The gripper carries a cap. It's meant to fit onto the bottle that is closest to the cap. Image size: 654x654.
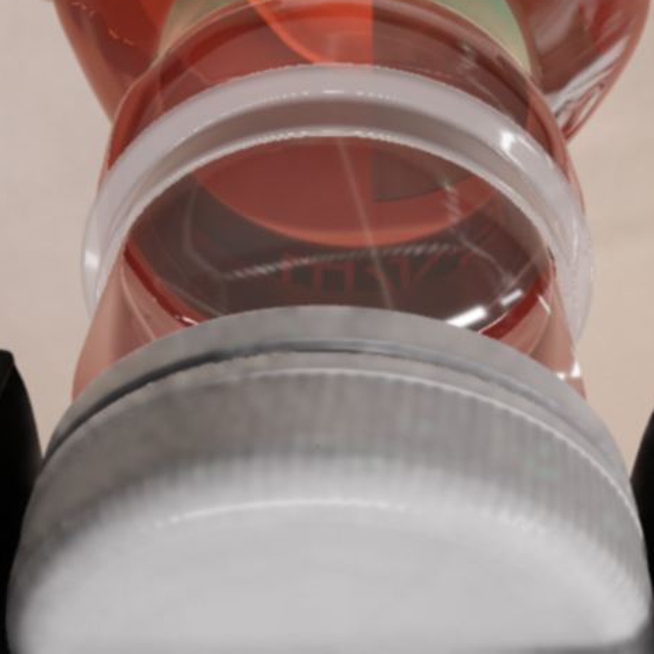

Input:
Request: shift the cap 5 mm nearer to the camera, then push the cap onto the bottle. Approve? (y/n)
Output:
Yes. It's already straight, so go ahead.
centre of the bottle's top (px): (327, 434)
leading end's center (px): (333, 521)
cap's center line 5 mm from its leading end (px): (331, 586)
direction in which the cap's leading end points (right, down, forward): [0.03, -0.58, 0.82]
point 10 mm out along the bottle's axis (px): (321, 559)
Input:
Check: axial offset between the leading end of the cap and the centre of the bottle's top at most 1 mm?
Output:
no
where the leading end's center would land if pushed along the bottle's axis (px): (335, 484)
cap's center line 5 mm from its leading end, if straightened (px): (331, 585)
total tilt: 1 degree
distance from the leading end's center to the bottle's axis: 5 mm
